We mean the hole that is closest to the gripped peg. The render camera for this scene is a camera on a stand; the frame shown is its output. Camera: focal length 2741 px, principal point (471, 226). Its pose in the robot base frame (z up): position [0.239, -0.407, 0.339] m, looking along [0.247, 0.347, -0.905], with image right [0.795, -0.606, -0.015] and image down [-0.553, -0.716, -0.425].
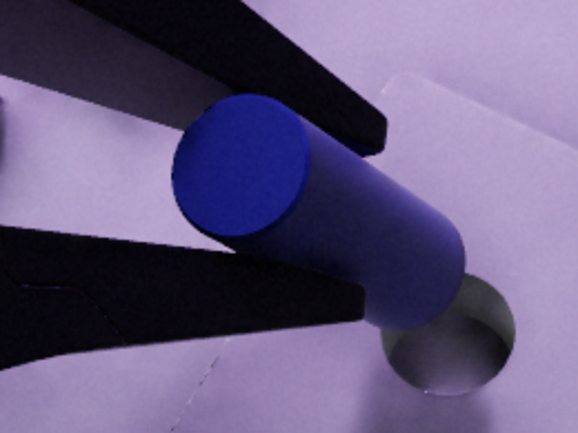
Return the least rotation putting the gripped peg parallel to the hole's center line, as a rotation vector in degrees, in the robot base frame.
[3, 21, 0]
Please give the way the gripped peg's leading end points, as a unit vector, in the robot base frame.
[0.36, -0.05, -0.93]
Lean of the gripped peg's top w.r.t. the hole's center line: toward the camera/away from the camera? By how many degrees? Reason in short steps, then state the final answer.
Leading end at (405, 267)
30 mm back along its center line: (309, 209)
If it were straight, that would be at (395, 156)
The difference has a component of 37.9 px toward the camera
At about 8.06 px/mm, that's 37.9 / 8.06 = 4.7 mm
Its top leans asin(4.7 / 30) = 9° that way, so its leading end points away from the camera
Answer: Toward, 9°
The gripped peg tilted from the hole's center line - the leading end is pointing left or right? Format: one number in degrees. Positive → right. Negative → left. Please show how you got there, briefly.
Leading end at (405, 267)
30 mm back along its center line: (309, 209)
If it were straight, that would be at (395, 156)
The difference has a component of 89.5 px left
At about 9.0 px/mm, that's 89.5 / 9.0 = 9.9 mm
Its top leans asin(9.9 / 30) = 19° that way, so its leading end points right
Answer: 19
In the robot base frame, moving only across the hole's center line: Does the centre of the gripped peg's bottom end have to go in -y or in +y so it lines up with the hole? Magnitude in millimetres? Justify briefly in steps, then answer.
Move right ≈ 4.7 mm, along [0.84, -0.55, 0.00]
Move away from the camera ≈ -2.1 mm, along [0.55, 0.84, 0.00]
y: 4.7 × -0.55 + -2.1 × 0.84 = -4.3 mm
Answer: -y, 4.3 mm
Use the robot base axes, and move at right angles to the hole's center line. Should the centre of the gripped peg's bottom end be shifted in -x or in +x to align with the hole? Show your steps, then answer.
Move right ≈ 4.7 mm, along [0.84, -0.55, 0.00]
Move away from the camera ≈ -2.1 mm, along [0.55, 0.84, 0.00]
x: 4.7 × 0.84 + -2.1 × 0.55 = 2.8 mm
Answer: +x
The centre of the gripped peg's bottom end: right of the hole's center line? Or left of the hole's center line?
Left
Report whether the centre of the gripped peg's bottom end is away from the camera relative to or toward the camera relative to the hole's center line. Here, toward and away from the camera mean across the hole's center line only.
Away
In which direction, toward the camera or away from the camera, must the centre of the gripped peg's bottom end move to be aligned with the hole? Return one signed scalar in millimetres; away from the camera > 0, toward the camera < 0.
-2.1
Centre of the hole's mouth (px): (448, 332)
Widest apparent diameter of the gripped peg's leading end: 132 px
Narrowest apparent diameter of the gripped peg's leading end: 120 px
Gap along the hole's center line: 16.1 mm
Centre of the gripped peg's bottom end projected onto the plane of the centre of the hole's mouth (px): (409, 319)
